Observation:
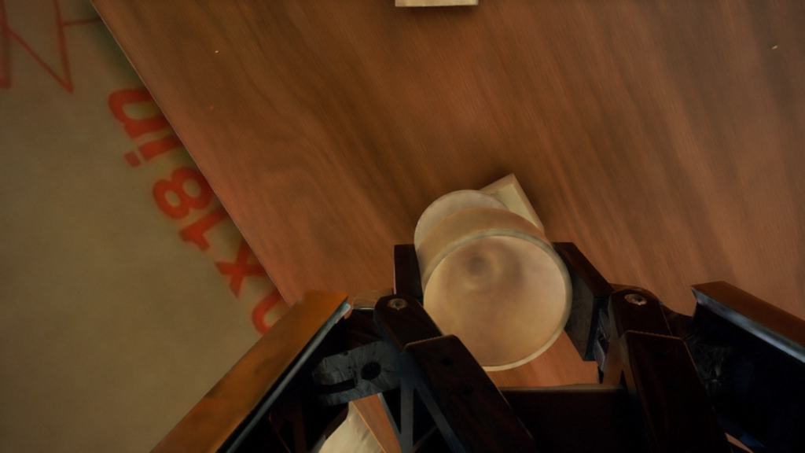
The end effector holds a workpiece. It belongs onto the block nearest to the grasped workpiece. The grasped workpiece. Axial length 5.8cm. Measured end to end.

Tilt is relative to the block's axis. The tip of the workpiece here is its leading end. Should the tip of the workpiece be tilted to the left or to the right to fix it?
The tip should be tilted to the right.
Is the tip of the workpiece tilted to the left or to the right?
The tip is tilted to the left.
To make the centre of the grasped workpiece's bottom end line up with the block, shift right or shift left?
Right
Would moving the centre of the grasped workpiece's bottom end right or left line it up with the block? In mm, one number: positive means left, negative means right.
-12.3
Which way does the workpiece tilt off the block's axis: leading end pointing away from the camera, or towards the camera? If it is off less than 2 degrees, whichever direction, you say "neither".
Away
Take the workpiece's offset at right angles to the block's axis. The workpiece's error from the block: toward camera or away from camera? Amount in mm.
Away from camera, 2.3 mm.
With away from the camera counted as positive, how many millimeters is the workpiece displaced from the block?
2.3 mm
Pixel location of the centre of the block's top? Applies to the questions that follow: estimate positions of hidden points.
[497, 228]
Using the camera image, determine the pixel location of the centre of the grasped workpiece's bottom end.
[465, 239]
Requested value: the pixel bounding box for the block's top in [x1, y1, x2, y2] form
[449, 182, 546, 270]
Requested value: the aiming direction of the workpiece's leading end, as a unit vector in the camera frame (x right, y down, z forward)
[-0.03, -0.31, 0.95]
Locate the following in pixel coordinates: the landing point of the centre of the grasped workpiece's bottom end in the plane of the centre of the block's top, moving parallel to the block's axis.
[467, 229]
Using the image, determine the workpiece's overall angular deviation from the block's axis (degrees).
14 degrees
